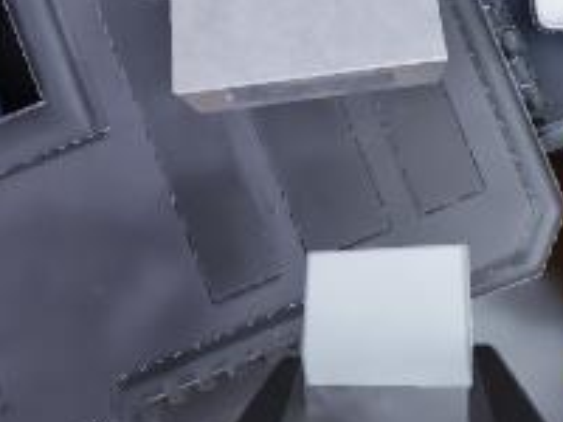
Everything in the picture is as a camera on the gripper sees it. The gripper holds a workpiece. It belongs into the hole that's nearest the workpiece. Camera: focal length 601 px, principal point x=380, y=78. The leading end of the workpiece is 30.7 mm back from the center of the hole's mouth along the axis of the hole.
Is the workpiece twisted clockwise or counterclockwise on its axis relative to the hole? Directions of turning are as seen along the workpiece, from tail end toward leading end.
Counterclockwise
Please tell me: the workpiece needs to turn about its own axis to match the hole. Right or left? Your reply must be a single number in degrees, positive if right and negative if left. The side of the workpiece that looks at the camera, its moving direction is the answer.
16
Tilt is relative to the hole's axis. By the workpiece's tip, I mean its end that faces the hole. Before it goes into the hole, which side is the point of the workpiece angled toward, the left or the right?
It's angled toward the right.
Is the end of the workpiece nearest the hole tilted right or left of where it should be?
right
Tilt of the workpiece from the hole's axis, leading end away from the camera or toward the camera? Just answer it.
Away
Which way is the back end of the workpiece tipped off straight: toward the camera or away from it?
The back end is tipped toward the camera.
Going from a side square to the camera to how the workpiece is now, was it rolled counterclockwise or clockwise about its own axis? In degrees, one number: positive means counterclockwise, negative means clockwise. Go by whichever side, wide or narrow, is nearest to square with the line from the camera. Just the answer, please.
17
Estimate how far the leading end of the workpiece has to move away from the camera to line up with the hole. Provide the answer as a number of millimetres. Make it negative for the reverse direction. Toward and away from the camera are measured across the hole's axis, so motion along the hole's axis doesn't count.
2.8
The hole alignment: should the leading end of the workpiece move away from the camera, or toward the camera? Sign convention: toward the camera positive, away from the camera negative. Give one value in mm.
-2.8
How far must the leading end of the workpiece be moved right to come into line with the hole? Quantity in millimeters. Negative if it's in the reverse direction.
-9.7
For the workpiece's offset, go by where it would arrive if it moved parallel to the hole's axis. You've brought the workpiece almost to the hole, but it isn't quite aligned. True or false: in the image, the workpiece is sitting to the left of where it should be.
False
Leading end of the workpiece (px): x=385, y=249
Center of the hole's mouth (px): x=312, y=88
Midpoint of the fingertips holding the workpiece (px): x=386, y=378
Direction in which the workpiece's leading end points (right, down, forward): [0.01, -0.90, 0.44]
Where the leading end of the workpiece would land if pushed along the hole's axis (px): x=363, y=78
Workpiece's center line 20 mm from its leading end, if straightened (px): x=402, y=379
